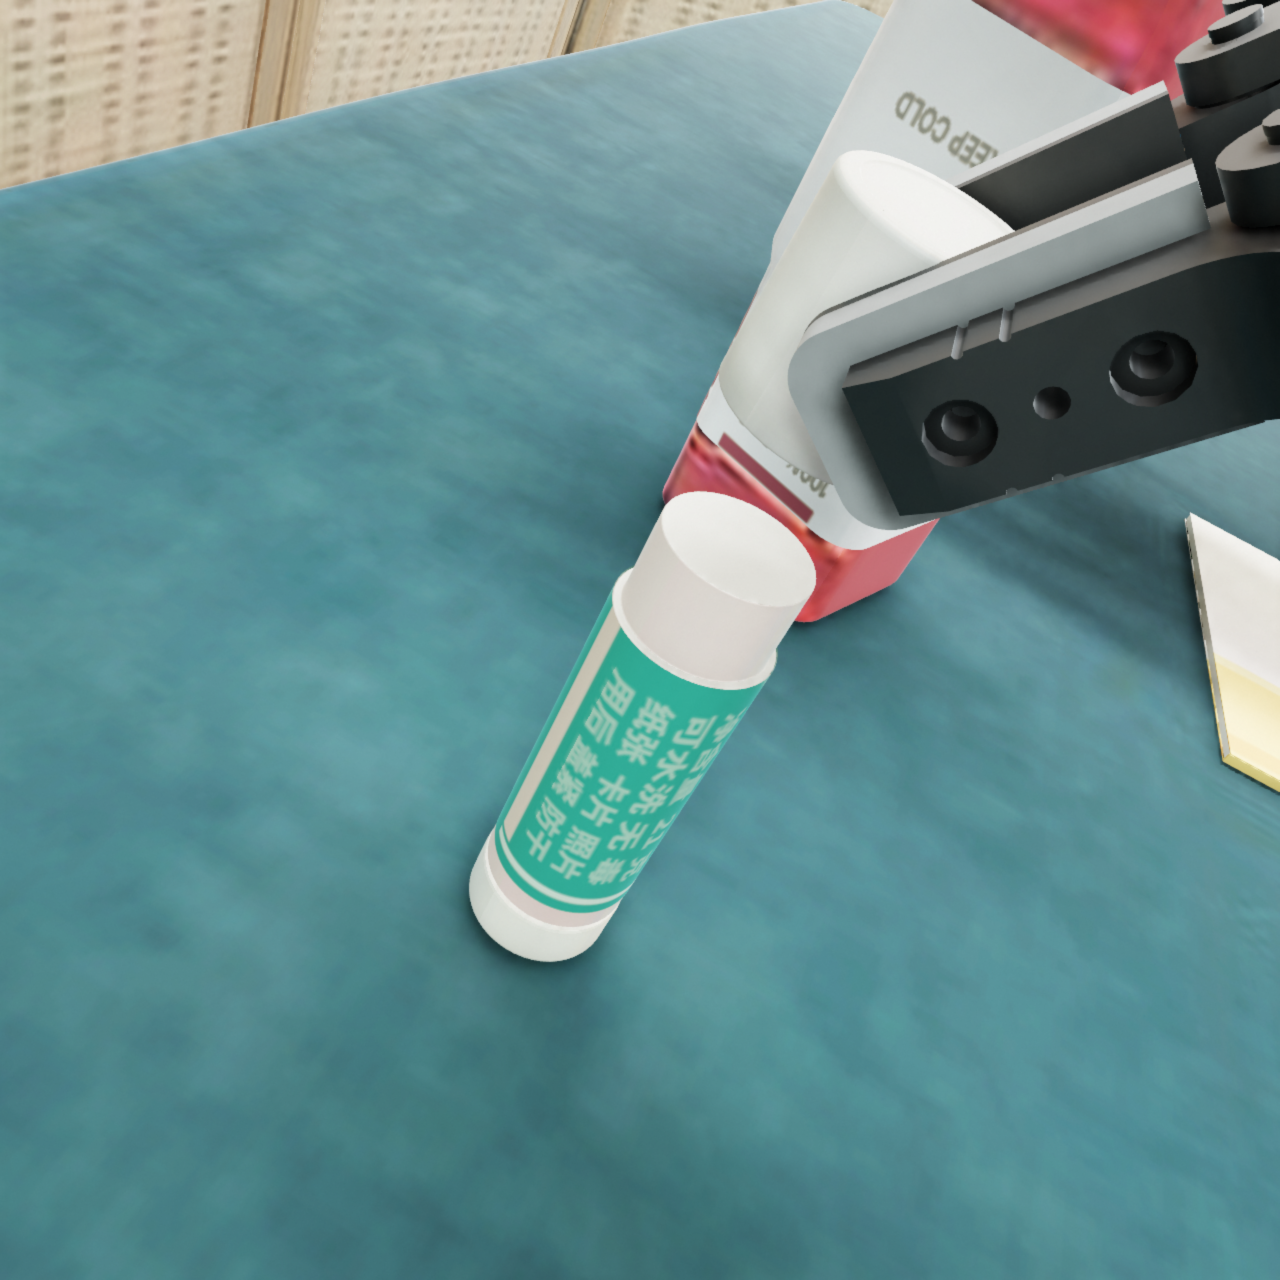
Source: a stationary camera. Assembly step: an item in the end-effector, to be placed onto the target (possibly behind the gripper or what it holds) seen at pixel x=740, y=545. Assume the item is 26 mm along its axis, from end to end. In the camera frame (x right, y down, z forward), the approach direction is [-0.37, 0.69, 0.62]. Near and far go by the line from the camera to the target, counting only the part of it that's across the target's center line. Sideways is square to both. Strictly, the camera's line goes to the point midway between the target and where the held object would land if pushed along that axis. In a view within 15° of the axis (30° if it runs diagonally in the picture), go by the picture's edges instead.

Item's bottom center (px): (815, 419)
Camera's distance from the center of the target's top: 14.7 cm
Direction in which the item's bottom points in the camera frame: [-0.41, 0.65, 0.63]
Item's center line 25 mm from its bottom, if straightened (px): (930, 218)
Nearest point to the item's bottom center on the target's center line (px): (818, 408)
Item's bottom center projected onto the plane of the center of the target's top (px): (736, 557)
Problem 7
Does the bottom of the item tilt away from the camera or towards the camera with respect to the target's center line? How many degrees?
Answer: Away, 1°
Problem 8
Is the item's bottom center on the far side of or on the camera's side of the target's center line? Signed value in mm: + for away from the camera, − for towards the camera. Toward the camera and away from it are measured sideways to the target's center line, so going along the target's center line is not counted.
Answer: -2.9
